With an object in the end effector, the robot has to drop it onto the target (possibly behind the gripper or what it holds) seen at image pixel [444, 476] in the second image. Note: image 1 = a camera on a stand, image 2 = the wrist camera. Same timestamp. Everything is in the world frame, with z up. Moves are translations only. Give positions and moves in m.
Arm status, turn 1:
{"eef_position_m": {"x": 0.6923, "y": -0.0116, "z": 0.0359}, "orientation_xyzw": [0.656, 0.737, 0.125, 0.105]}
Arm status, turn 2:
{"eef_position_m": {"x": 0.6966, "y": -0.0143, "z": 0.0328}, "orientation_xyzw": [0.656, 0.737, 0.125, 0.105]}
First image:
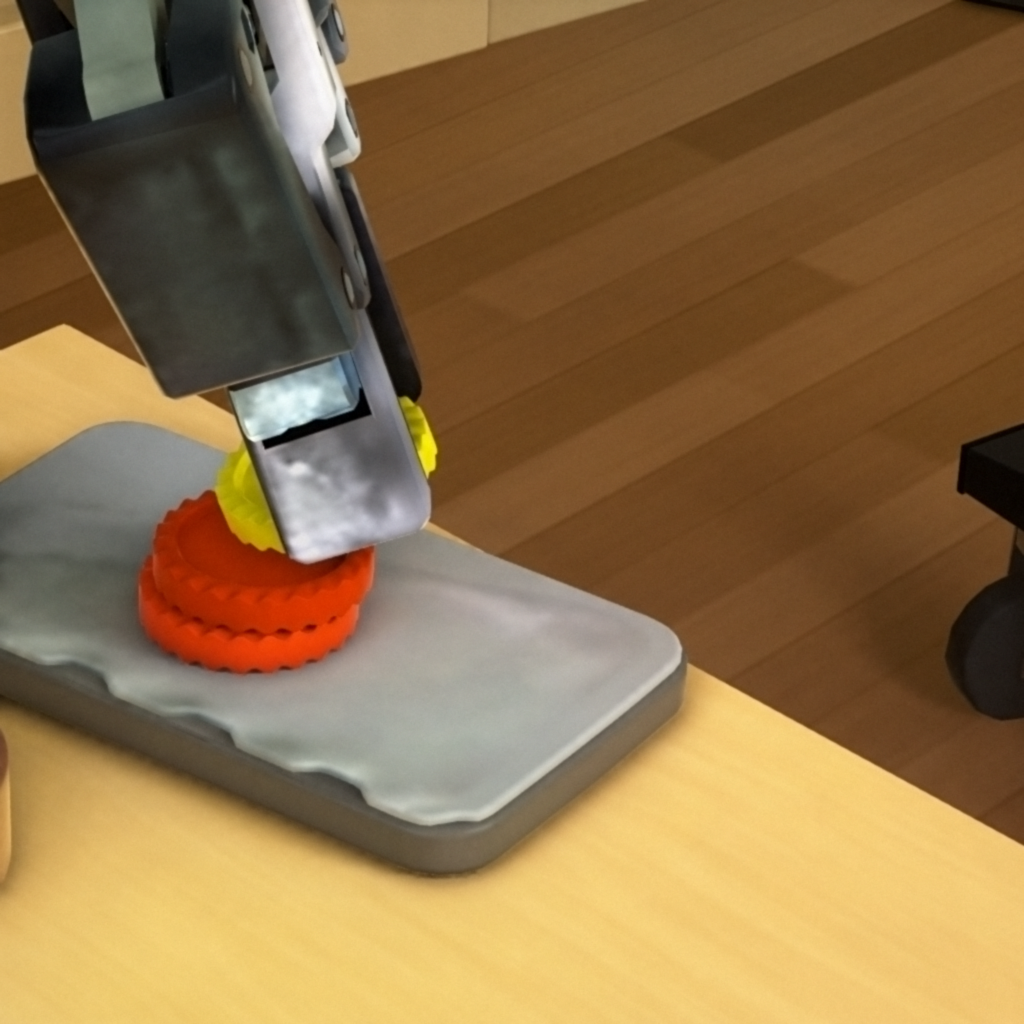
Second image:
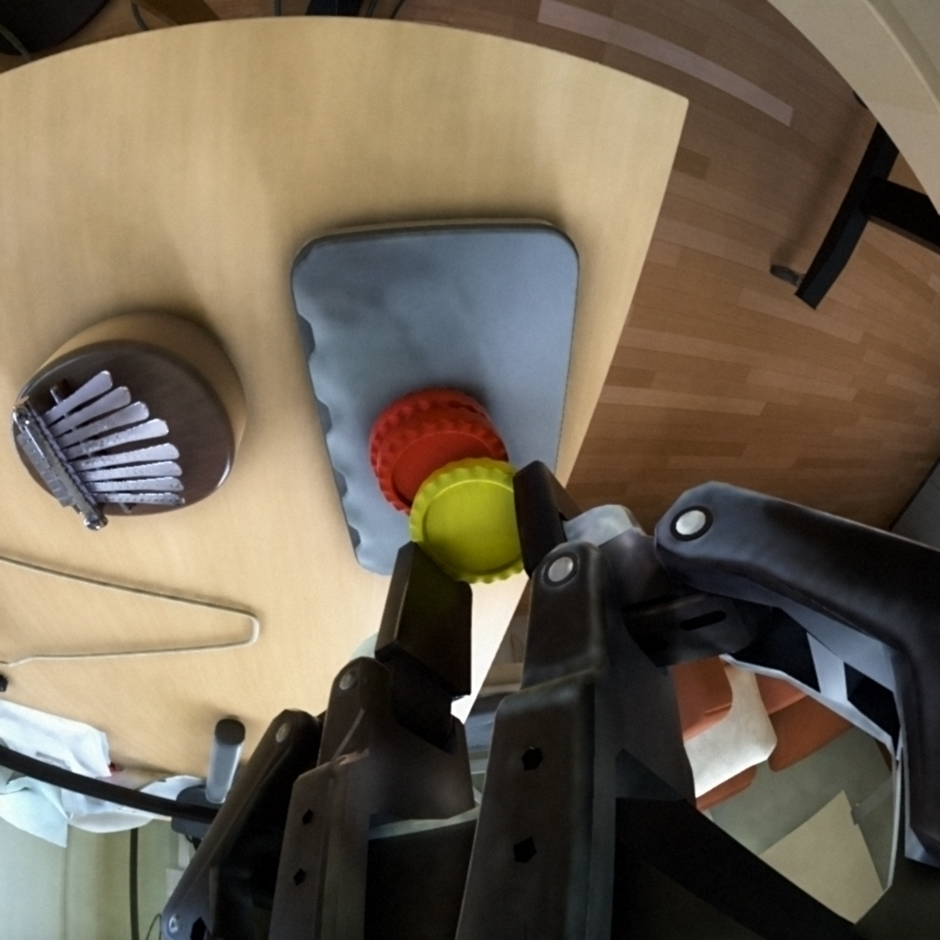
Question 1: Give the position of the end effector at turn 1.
{"x": 0.6923, "y": -0.0116, "z": 0.0359}

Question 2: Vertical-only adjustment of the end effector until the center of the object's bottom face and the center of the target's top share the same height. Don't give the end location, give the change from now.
{"x": 0.0000, "y": 0.0000, "z": -0.0082}
